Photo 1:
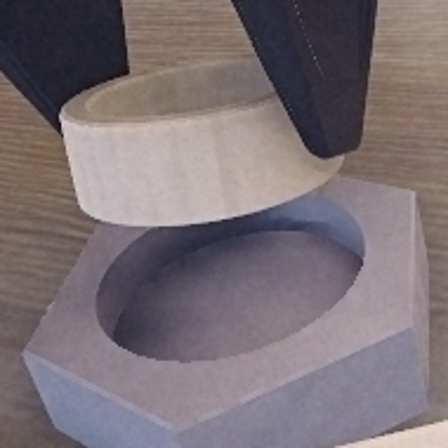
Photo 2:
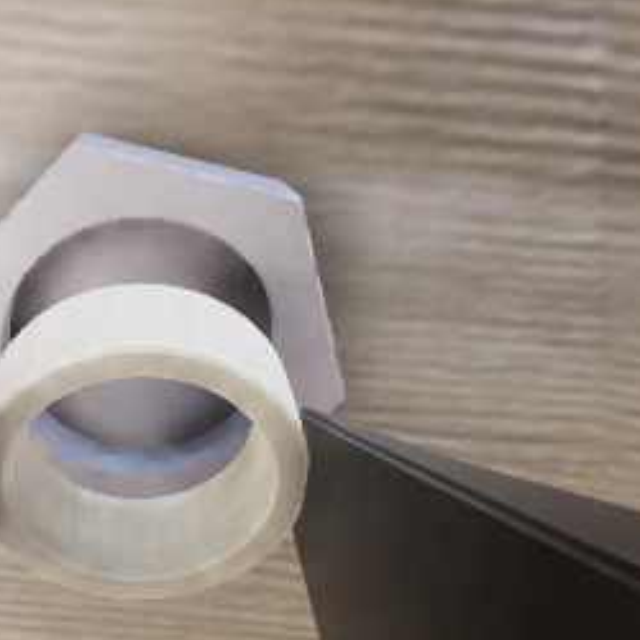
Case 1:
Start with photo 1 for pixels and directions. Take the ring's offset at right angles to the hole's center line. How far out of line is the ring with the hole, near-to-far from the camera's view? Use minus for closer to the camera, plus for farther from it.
+1.7 mm

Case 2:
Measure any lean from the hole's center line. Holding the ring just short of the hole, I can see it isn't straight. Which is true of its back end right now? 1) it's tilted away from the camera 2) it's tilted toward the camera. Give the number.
1

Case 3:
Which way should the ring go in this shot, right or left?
It should go left.

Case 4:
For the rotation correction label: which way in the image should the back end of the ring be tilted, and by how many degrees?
Left, 6°

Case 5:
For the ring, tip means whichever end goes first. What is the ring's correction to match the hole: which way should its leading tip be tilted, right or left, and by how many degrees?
Right, 6 degrees

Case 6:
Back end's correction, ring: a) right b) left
b
